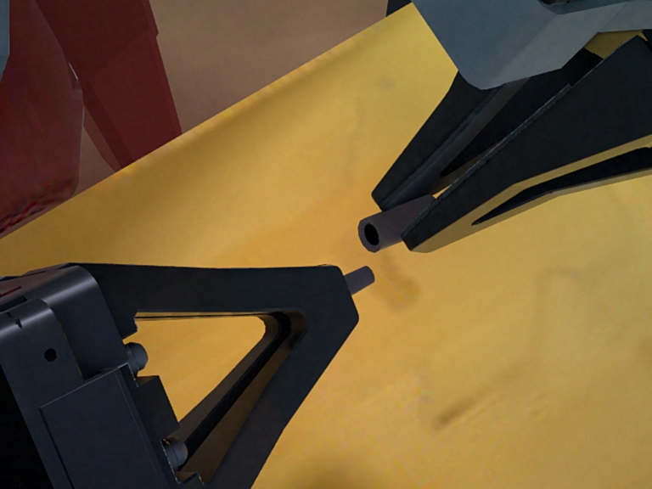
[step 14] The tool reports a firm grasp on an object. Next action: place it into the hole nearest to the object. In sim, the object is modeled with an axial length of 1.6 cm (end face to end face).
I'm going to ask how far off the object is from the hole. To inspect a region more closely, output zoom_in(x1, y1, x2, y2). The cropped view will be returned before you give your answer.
zoom_in(260, 200, 440, 380)
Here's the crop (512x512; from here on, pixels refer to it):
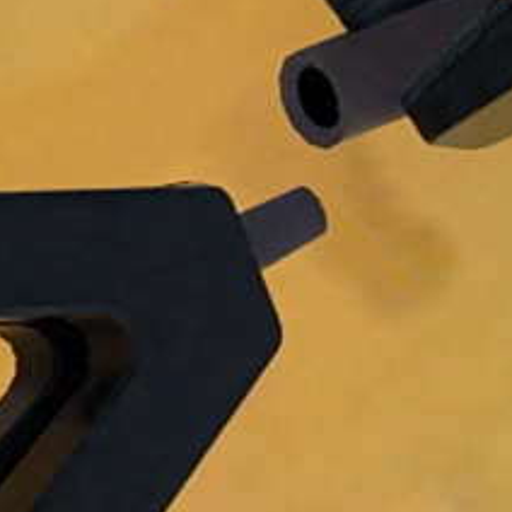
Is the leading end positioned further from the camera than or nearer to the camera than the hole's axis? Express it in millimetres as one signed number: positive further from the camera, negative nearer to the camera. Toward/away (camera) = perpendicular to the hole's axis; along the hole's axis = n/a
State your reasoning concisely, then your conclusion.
Leading end at [310, 210], hole at [314, 99]
Gap along the axis ≈ 1.4 mm
Pushed straight in, it lands at [323, 205]
Its miss has a component of 29.6 px further from the camera
Scale that way ≈ 7.08 px/mm
Offset = 29.6 / 7.08 = 4.2 mm
Answer: +4.2
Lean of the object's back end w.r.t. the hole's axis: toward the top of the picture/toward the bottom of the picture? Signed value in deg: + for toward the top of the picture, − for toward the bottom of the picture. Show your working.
Leading end at [310, 210]
10 mm back along its center line: [214, 260]
If it were straight, that would be at [216, 248]
The difference has a component of 11.1 px toward the bottom of the picture
At about 12.37 px/mm, that's 11.1 / 12.37 = 0.9 mm
Its back end leans asin(0.9 / 10) = 5° that way, so its leading end points toward the top of the picture
Answer: -5
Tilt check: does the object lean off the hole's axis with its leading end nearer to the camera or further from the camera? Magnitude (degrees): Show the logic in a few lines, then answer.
If it were straight, the object would be seen about 55° from end-on
It's seen about 60° from end-on
Its back end leans 60 - 55 = 5° further from the camera, so its leading end points nearer to the camera
Answer: 5 deg nearer
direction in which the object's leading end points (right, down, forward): [0.78, -0.39, 0.48]
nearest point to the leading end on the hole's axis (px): [300, 104]
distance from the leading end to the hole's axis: 9.3 mm
